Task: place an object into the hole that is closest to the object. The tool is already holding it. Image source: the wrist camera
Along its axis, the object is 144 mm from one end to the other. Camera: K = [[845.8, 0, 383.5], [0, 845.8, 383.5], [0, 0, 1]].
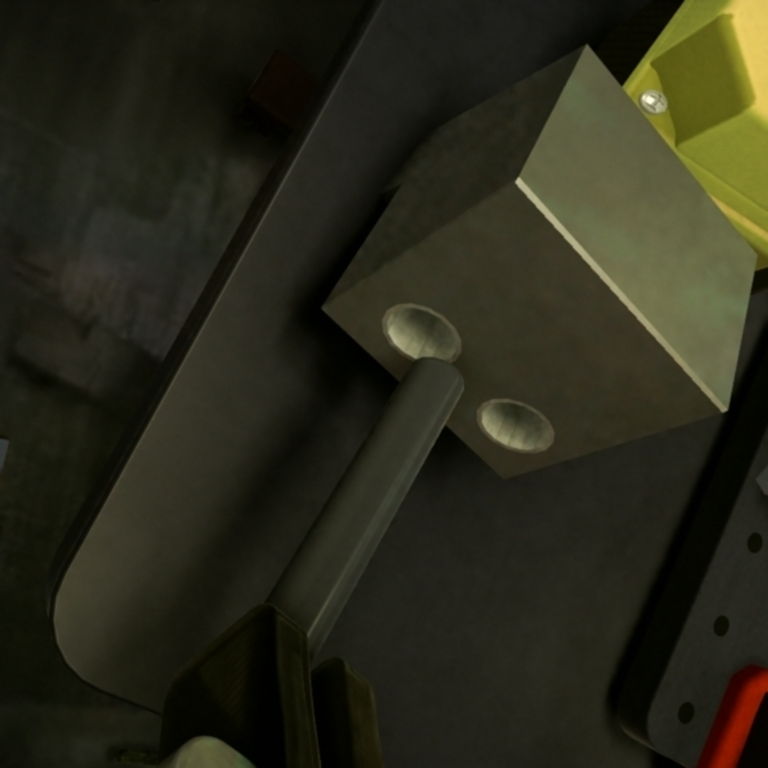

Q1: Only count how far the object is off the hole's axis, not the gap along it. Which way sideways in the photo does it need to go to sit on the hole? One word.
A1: left

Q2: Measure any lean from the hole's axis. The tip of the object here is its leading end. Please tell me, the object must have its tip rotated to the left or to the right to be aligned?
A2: To the left.

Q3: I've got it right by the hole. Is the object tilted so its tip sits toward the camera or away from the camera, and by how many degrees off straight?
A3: Tip toward the camera, 5°
